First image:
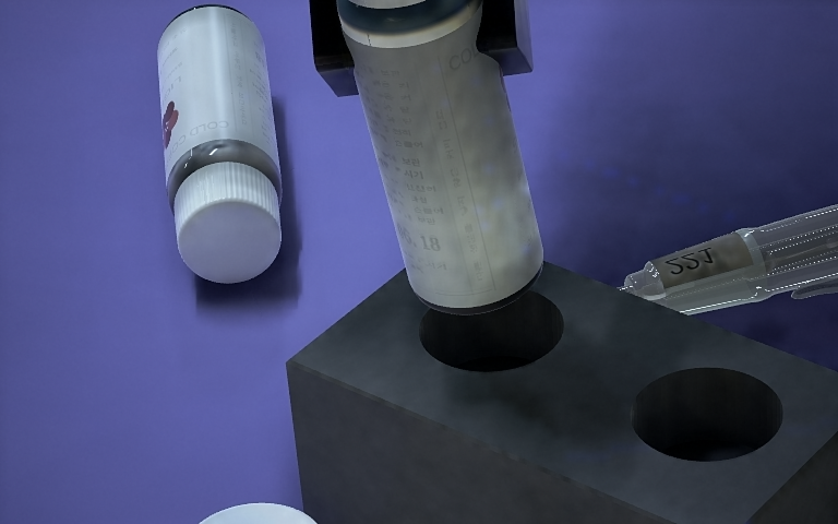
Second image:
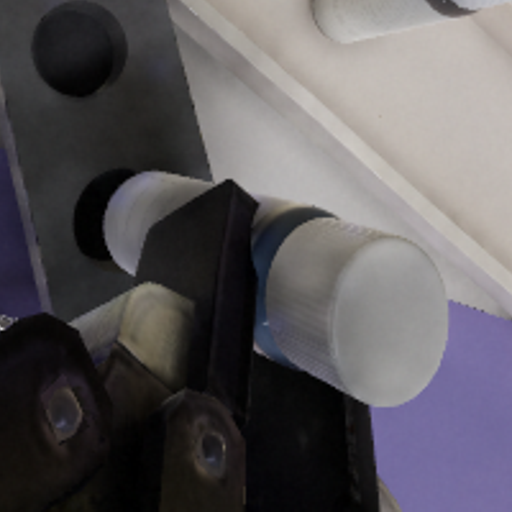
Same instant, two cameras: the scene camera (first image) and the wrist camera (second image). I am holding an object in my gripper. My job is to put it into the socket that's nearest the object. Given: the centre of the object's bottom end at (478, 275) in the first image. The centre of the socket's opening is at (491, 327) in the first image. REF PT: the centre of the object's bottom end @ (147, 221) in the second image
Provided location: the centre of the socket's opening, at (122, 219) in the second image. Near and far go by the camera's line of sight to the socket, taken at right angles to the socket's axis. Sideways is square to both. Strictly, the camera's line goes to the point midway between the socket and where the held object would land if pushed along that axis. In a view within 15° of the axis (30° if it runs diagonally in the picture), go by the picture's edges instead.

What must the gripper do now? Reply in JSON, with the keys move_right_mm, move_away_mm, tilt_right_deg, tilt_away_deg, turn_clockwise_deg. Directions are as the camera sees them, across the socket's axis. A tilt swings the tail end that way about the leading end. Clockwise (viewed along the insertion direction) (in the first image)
{"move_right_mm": 1.5, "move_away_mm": 2.6, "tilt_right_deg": 8, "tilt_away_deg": 3, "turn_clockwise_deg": 0}
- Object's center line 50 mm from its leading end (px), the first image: (420, 42)
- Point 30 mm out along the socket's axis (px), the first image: (481, 186)
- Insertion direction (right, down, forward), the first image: [0.07, 0.82, 0.57]
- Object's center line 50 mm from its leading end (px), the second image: (269, 270)
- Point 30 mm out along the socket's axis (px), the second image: (156, 238)
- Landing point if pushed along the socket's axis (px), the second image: (132, 214)
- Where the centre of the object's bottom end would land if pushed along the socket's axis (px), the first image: (483, 337)
